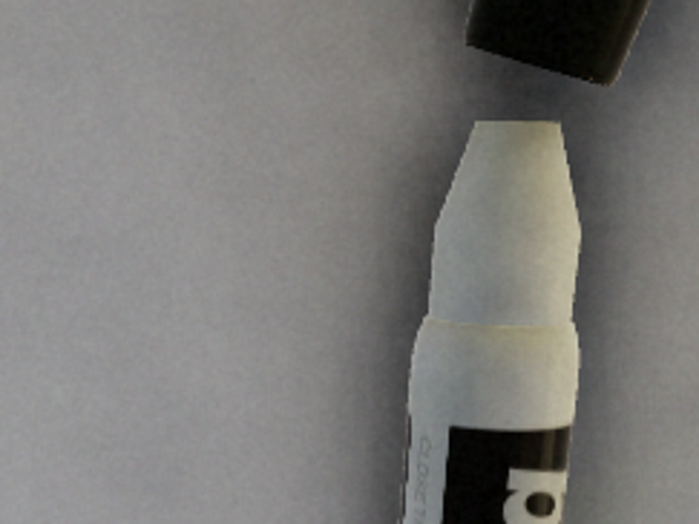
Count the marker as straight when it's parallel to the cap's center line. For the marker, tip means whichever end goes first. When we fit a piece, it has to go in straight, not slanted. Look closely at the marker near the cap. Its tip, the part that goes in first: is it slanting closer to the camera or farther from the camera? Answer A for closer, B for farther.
B
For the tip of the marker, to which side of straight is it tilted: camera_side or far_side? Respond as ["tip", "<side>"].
["tip", "far_side"]
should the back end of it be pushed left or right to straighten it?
left
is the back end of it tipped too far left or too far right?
right
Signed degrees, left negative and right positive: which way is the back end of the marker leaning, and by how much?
+14.2°
